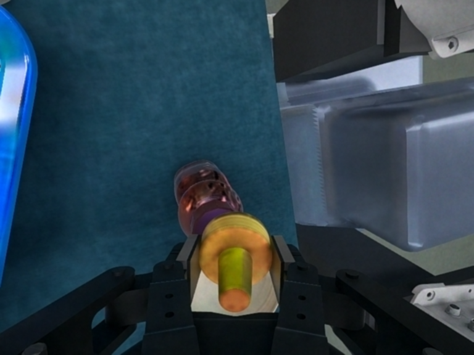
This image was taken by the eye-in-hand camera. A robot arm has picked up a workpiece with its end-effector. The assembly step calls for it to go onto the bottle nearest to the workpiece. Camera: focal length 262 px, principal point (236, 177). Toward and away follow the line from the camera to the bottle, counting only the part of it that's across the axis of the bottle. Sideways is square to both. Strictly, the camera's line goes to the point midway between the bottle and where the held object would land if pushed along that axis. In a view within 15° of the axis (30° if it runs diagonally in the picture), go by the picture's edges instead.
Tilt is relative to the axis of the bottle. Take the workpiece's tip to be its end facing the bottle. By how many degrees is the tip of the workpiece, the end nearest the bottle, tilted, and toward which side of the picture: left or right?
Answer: 15° to the right
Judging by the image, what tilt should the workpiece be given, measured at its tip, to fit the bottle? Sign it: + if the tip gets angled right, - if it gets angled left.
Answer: -15°
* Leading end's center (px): (235, 240)
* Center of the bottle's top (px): (218, 231)
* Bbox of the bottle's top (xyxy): [192, 206, 243, 256]
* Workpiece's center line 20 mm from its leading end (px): (235, 261)
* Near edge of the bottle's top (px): (207, 209)
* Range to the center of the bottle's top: 17.8 cm
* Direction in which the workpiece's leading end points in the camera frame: [0.00, -0.34, 0.94]
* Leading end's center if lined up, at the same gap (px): (222, 242)
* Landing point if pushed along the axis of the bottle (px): (230, 230)
